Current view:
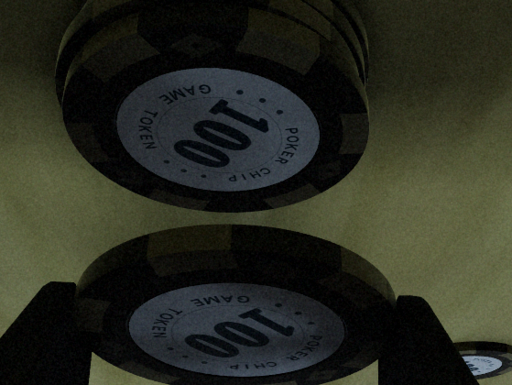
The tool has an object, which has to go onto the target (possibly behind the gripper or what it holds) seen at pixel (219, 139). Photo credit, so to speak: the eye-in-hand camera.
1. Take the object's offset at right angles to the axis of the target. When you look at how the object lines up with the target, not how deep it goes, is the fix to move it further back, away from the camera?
No
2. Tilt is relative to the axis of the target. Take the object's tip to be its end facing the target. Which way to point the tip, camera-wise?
Toward the camera.
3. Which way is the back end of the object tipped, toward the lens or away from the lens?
Toward the lens
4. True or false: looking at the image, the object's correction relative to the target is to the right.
False
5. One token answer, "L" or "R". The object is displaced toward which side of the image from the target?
R
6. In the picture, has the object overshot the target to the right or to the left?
It has overshot to the right.
